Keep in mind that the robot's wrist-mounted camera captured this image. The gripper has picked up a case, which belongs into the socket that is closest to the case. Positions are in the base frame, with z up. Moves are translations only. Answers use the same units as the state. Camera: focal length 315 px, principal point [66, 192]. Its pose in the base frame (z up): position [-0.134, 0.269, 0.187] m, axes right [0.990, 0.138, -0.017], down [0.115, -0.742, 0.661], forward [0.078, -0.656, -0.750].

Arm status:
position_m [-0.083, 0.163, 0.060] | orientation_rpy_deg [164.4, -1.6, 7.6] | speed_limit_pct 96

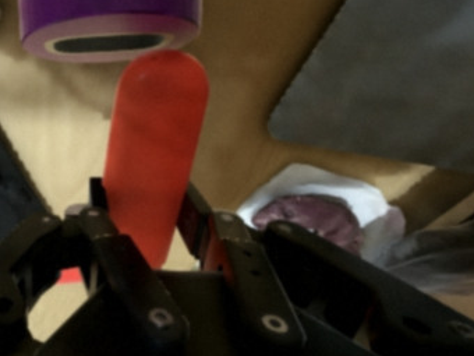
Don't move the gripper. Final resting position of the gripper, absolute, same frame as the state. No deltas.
[-0.083, 0.163, 0.060]
